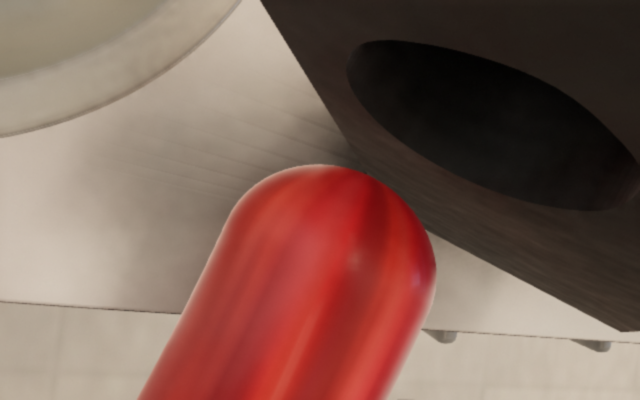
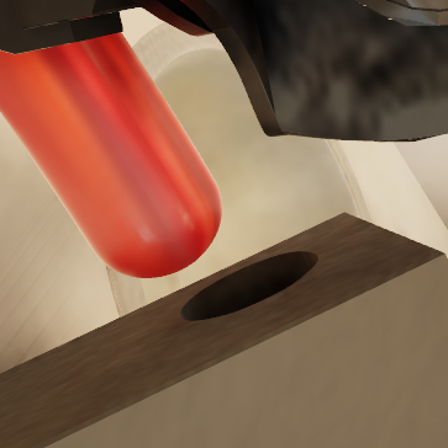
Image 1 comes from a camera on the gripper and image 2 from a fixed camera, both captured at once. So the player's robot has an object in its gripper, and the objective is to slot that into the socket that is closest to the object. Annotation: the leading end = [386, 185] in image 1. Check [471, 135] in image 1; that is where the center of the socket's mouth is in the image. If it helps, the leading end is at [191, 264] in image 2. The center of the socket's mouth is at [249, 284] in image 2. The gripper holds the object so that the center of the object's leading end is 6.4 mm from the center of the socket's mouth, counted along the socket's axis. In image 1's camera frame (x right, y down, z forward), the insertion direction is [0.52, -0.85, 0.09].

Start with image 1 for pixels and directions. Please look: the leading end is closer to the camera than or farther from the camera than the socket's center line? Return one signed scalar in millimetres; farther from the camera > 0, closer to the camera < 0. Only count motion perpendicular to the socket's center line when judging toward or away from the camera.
9

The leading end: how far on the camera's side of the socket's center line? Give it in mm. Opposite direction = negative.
-9

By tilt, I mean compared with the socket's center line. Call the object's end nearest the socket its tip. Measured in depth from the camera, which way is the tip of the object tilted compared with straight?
Toward the camera

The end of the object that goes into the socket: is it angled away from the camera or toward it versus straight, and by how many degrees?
Toward the camera, 12°

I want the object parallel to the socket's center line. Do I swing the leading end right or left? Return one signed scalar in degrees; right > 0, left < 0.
-5

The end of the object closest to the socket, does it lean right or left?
It leans right.

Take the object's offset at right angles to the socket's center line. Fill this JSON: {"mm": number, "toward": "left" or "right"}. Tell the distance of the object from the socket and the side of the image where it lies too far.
{"mm": 5, "toward": "left"}

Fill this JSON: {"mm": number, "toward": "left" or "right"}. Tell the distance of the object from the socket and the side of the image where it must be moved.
{"mm": 5, "toward": "right"}
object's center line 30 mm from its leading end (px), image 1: [247, 382]
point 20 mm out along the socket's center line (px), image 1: [364, 319]
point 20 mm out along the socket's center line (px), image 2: [203, 183]
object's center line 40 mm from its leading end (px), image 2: [63, 83]
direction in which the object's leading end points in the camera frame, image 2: [0.57, 0.82, 0.10]
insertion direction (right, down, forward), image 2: [0.39, 0.89, 0.22]
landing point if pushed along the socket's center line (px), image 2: [205, 294]
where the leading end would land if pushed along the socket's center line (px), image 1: [413, 139]
